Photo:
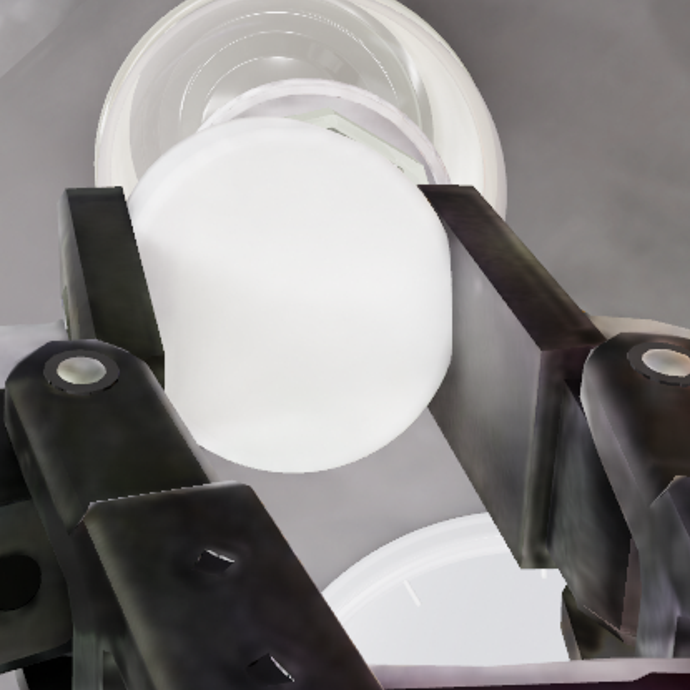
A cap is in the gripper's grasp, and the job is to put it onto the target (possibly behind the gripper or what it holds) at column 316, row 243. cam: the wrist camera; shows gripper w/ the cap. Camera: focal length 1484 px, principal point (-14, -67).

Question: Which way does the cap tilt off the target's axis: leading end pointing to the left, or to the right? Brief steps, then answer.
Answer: Leading end at (267, 276)
10 mm back along its center line: (284, 291)
If it were straight, that would be at (270, 294)
The difference has a component of 14.2 px to the right
At about 10.0 px/mm, that's 14.2 / 10.0 = 1.4 mm
Its rear end leans asin(1.4 / 10) = 8° that way, so its leading end points to the left
Answer: left
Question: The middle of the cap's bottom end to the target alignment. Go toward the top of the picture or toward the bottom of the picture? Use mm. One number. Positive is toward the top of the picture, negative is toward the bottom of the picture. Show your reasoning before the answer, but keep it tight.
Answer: Leading end at (267, 276), target at (316, 243)
Gap along the axis ≈ 6.8 mm
Pushed straight on, it lands at (265, 265)
Its miss has a component of 23.2 px toward the bottom of the picture
Scale that way ≈ 8.94 px/mm
Offset = 23.2 / 8.94 = 2.6 mm
Answer: 2.6
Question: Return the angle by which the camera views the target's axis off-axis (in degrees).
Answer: 10
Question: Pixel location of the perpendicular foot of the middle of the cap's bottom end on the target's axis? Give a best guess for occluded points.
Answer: (320, 253)
